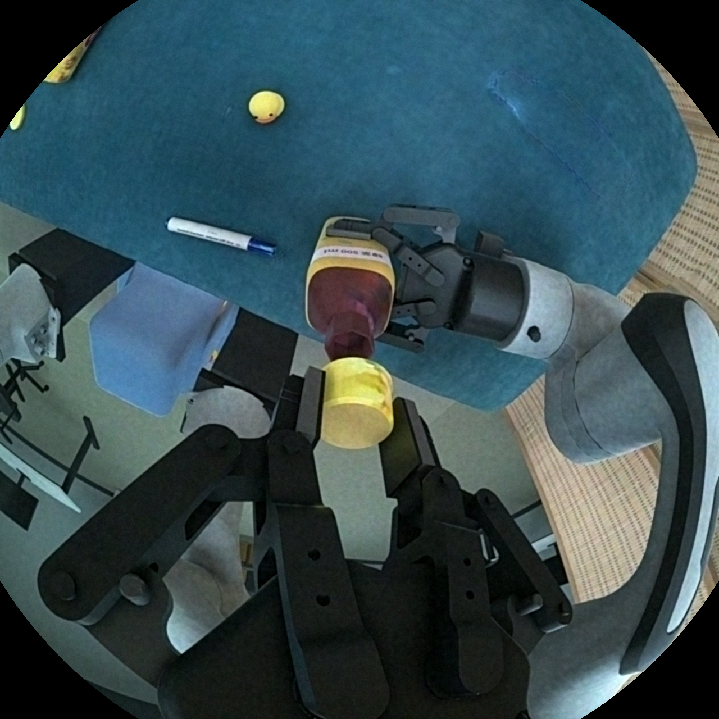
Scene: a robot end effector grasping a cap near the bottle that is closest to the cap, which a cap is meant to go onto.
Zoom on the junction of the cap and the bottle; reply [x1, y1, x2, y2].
[240, 250, 470, 480]
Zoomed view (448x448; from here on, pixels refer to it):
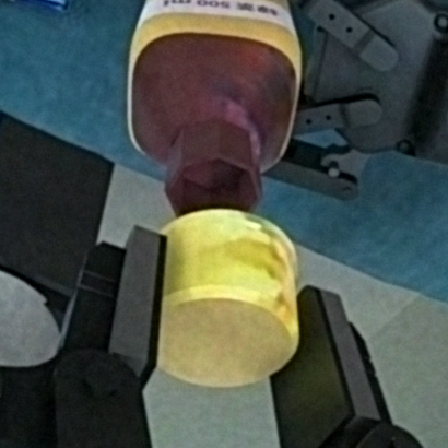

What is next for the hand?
Tilt the cap's rear end 2.2 deg away from the camera, pivoting on its leading end. Move the cap 0.17 cm left and 0.92 cm away from the camera. Then guide it straight on.

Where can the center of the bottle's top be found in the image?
(214, 194)

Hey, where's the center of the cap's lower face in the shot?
(221, 266)

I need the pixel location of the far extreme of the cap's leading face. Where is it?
(222, 317)

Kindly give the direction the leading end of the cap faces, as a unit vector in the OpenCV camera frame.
[0.00, -0.61, 0.79]

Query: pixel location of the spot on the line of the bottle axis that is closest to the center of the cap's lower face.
(214, 295)

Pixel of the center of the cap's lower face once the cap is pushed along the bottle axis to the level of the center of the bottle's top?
(219, 167)
